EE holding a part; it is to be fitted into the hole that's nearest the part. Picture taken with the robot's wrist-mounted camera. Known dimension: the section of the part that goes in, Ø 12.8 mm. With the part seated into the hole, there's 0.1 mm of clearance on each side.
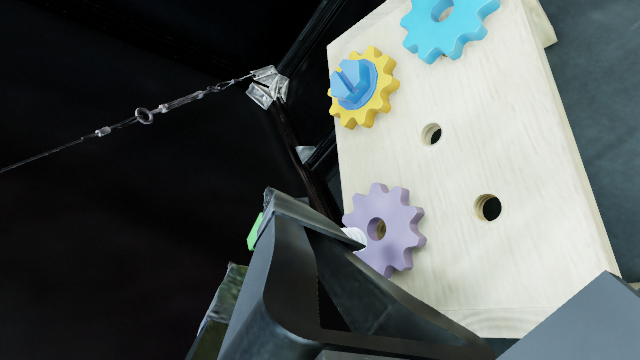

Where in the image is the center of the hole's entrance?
(376, 229)
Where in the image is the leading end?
(359, 240)
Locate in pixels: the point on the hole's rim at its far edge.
(366, 228)
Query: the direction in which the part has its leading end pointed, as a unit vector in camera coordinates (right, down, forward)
[0.68, 0.08, 0.73]
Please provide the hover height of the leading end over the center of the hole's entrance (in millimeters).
20.9 mm
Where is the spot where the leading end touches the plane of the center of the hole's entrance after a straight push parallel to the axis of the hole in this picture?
(384, 241)
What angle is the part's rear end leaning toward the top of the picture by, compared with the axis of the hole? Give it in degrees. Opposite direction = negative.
-5
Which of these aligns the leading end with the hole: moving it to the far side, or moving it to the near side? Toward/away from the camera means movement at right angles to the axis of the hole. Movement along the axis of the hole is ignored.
Far side
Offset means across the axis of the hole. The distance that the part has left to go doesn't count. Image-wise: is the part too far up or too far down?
Too far down
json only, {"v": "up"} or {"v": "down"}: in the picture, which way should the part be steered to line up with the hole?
{"v": "up"}
